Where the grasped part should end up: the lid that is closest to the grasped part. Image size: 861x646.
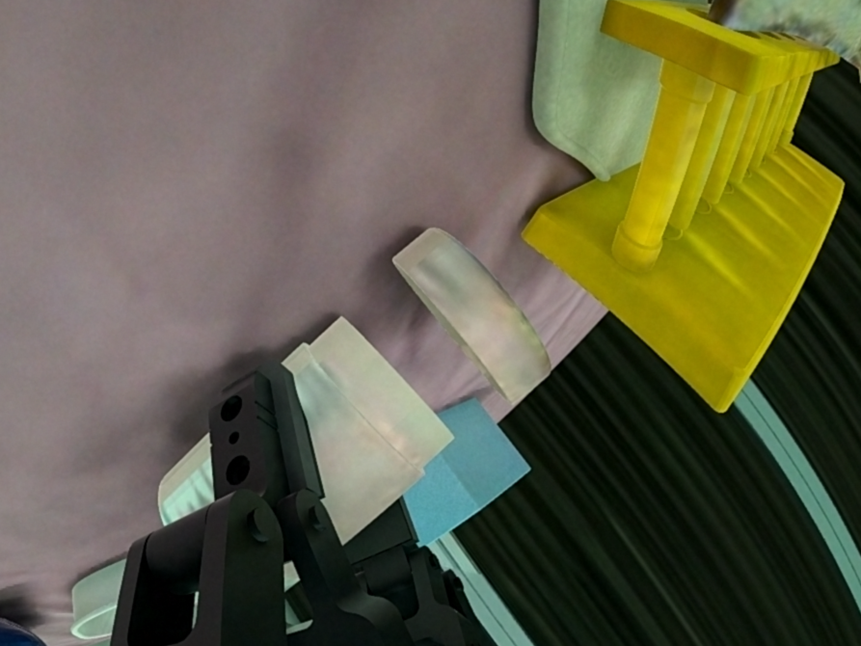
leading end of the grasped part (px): [397, 377]
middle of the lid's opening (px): [451, 332]
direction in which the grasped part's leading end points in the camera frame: [0.73, -0.68, 0.03]
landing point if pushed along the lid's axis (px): [451, 333]
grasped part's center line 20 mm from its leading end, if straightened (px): [343, 420]
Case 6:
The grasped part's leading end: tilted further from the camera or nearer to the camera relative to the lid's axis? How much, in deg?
8° further
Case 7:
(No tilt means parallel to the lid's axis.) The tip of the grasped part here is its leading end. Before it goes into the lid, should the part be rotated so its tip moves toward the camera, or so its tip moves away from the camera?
It should be rotated so its tip moves toward the camera.
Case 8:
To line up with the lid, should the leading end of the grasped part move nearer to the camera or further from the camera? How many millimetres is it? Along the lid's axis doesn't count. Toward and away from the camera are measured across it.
Unclear from this view: somewhere between 12.0 mm nearer and 15.0 mm further. I'd look again from closer, or from another side.
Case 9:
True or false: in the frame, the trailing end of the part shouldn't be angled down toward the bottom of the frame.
True
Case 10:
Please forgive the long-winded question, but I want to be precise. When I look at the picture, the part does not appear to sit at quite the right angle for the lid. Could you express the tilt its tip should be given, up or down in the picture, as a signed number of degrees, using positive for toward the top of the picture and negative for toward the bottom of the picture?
-4°
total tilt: 9°
